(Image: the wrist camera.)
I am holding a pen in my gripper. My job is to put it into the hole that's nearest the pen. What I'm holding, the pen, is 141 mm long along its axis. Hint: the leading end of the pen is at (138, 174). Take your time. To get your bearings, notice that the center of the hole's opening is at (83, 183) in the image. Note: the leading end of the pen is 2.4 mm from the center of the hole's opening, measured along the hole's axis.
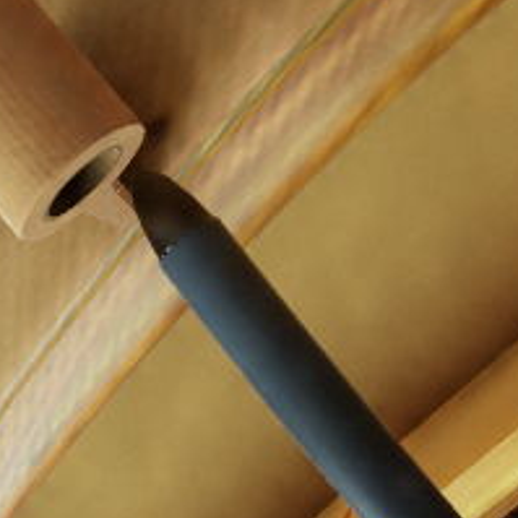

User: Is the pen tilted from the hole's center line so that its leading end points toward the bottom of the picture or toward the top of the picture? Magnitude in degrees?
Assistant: 5° up
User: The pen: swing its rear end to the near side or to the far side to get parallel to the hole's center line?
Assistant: Far side
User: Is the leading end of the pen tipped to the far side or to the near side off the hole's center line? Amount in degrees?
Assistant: 9° to the far side
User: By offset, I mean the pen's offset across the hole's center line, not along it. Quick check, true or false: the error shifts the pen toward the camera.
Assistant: False
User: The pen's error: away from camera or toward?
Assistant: Away from the camera.
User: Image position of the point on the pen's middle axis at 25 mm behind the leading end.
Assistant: (245, 314)
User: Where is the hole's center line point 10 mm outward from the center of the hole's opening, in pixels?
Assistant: (132, 239)
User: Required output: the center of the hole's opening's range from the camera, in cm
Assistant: 12.4 cm
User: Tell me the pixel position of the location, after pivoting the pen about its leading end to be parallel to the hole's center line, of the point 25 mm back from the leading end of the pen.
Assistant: (258, 307)
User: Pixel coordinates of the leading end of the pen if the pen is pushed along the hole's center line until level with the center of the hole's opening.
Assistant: (127, 161)
